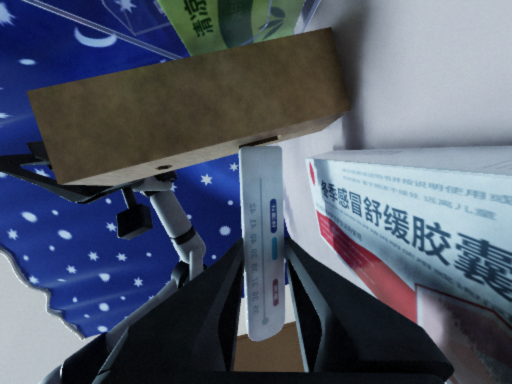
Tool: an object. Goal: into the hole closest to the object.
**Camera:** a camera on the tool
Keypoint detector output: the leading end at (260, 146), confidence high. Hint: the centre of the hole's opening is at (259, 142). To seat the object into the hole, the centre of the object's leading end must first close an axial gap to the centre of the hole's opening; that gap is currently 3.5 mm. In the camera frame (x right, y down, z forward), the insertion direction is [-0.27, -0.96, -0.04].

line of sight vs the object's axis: 80°

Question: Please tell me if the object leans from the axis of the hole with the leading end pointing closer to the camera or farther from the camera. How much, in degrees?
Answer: 2° closer

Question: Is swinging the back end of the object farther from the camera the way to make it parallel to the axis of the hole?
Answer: no
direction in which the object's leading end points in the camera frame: [-0.04, -0.99, -0.11]
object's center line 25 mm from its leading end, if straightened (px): (270, 182)

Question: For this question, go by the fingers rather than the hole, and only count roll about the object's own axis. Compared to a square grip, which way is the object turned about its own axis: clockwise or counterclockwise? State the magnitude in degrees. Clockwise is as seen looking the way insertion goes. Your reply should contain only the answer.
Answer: 19° clockwise

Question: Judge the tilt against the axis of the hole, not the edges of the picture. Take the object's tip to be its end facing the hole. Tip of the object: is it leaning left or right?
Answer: Right.
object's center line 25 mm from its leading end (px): (261, 183)
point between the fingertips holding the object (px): (264, 244)

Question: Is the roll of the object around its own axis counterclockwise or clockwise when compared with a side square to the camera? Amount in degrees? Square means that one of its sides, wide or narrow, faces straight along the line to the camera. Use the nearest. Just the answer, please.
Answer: 19° clockwise

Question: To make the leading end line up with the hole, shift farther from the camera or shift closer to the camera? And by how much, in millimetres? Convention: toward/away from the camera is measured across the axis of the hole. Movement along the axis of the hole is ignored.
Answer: Can't tell exactly from this view: somewhere between 3 mm closer and 9 mm farther. I'd look again from closer, or from another side.
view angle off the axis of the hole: 76°

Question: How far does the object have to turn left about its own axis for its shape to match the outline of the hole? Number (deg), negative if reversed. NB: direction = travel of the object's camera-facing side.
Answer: 11
